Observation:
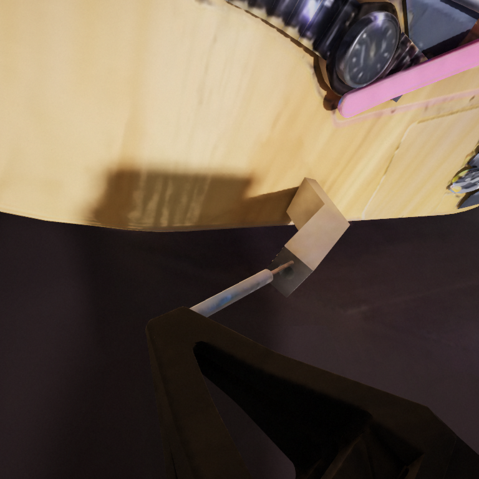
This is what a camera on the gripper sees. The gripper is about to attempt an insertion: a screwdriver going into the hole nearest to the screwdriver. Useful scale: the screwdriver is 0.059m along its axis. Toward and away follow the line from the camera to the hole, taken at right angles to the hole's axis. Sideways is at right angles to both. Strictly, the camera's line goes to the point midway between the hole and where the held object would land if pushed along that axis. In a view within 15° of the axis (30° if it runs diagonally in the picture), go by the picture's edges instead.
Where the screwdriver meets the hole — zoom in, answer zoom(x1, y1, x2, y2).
zoom(220, 230, 320, 330)
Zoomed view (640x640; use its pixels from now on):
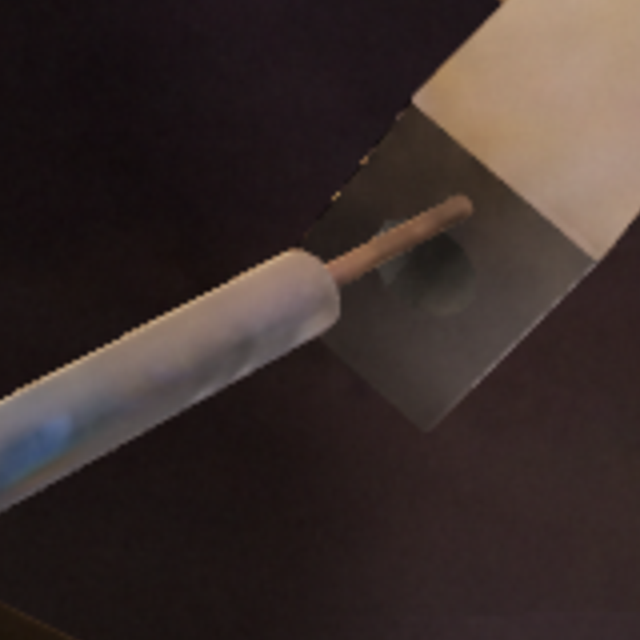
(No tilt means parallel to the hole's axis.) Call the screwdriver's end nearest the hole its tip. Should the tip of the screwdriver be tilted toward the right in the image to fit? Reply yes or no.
no
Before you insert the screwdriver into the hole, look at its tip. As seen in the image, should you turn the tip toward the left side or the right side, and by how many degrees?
The left side, 15 degrees
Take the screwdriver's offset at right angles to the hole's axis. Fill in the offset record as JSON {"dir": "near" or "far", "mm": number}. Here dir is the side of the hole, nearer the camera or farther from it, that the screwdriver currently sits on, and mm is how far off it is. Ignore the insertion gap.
{"dir": "near", "mm": 8.7}
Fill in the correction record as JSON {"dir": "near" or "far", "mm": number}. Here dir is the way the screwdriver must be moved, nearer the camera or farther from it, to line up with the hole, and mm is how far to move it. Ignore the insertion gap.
{"dir": "far", "mm": 8.7}
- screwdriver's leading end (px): [463, 205]
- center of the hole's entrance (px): [423, 267]
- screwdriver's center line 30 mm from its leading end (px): [117, 391]
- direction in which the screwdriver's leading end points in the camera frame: [0.75, -0.32, 0.58]
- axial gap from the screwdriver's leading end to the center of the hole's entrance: 1.4 mm
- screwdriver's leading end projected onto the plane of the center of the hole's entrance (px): [473, 194]
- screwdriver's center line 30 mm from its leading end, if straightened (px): [208, 492]
